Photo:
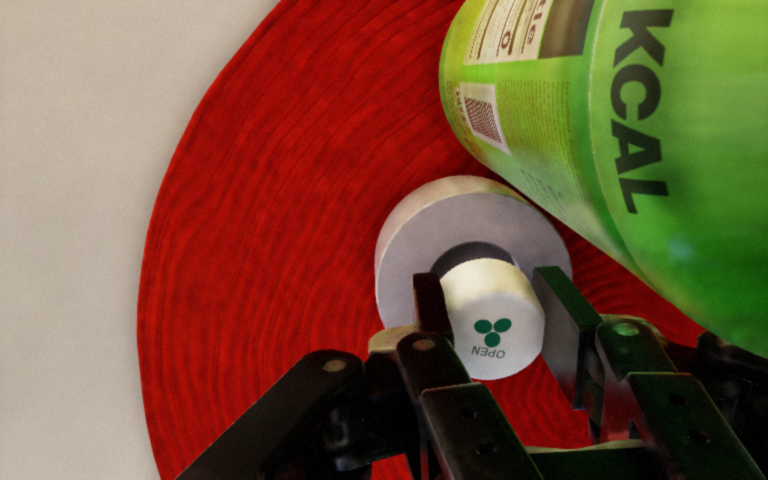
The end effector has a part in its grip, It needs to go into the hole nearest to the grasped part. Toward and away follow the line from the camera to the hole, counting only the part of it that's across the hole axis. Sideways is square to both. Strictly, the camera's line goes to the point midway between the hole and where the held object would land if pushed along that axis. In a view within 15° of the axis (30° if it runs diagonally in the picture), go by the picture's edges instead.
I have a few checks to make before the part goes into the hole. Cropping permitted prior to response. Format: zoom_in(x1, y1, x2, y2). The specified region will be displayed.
zoom_in(390, 190, 600, 400)
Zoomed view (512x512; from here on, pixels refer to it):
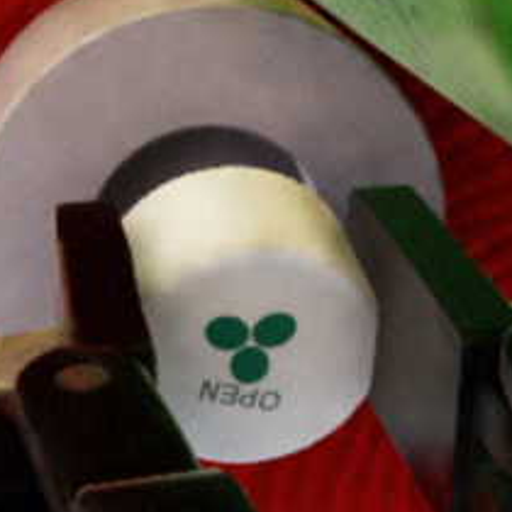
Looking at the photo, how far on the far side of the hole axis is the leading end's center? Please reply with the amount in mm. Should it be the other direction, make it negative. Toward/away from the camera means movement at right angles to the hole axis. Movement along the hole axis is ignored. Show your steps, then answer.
Leading end at (221, 274), hole at (206, 240)
Gap along the axis ≈ 17.2 mm
Pushed straight in, it lands at (198, 226)
Its miss has a component of 15.7 px closer to the camera
Scale that way ≈ 7.22 px/mm
Offset = 15.7 / 7.22 = 2.2 mm
So: -2.2
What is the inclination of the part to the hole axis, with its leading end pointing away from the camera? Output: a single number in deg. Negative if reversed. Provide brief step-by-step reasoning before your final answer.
If it were straight, the part would be seen about 23° from end-on
It's seen about 34° from end-on
Its tail end leans 34 - 23 = 11° farther from the camera, so its leading end points closer to the camera
So: -11
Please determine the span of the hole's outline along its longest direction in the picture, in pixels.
240 px
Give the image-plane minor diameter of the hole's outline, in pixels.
222 px
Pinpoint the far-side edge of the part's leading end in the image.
(269, 366)
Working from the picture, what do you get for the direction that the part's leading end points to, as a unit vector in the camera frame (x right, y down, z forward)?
[-0.04, -0.44, 0.90]
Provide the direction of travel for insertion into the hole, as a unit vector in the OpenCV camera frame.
[-0.02, -0.26, 0.97]
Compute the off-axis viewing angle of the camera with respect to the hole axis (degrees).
22 deg
